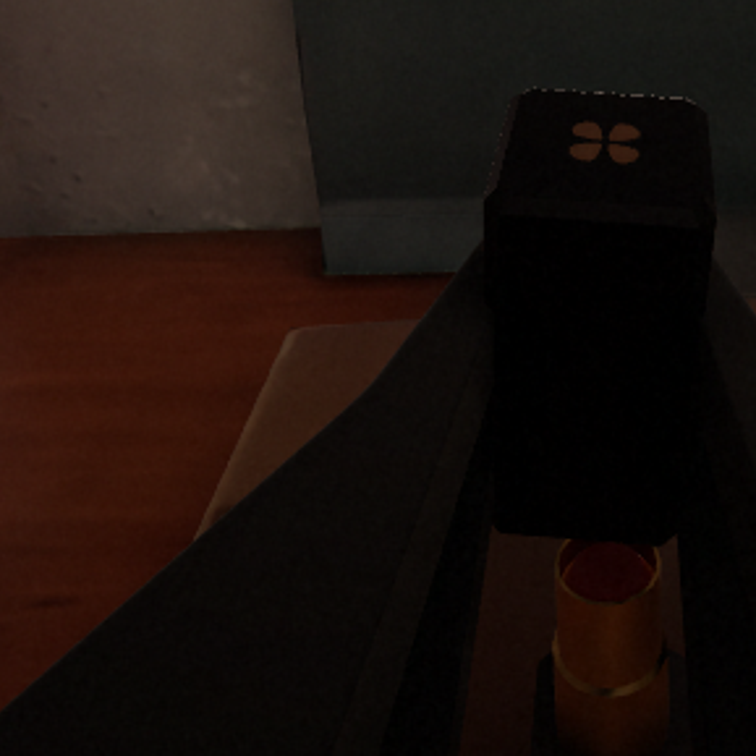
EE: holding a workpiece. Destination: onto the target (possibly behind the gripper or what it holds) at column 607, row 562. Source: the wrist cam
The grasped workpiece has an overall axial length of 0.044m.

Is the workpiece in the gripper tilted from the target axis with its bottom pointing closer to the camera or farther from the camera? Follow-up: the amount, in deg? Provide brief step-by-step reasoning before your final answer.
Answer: If it were straight, the workpiece would be seen about 53° from end-on
It's seen about 38° from end-on
Its top leans 53 - 38 = 15° closer to the camera, so its bottom points farther from the camera
So: 15° farther
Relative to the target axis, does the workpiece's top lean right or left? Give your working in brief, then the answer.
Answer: Bottom at [587, 455]
30 mm back along its center line: [598, 255]
If it were straight, that would be at [578, 214]
The difference has a component of 18.5 px right
At about 9.4 px/mm, that's 18.5 / 9.4 = 2.0 mm
Its top leans asin(2.0 / 30) = 4° that way, so its bottom points left
So: right
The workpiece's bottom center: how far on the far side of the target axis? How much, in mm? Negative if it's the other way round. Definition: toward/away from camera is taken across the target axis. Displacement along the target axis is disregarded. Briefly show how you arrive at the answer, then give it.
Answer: Bottom at [587, 455], target at [607, 562]
Gap along the axis ≈ 17.3 mm
Pushed straight on, it lands at [591, 583]
Its miss has a component of 20.0 px closer to the camera
Scale that way ≈ 6.43 px/mm
Offset = 20.0 / 6.43 = 3.1 mm
So: -3.1
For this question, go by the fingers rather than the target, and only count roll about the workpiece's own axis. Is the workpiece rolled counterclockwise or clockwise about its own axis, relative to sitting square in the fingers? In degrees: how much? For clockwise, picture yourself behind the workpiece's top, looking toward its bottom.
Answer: 2° clockwise
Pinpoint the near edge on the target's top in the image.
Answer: [609, 606]
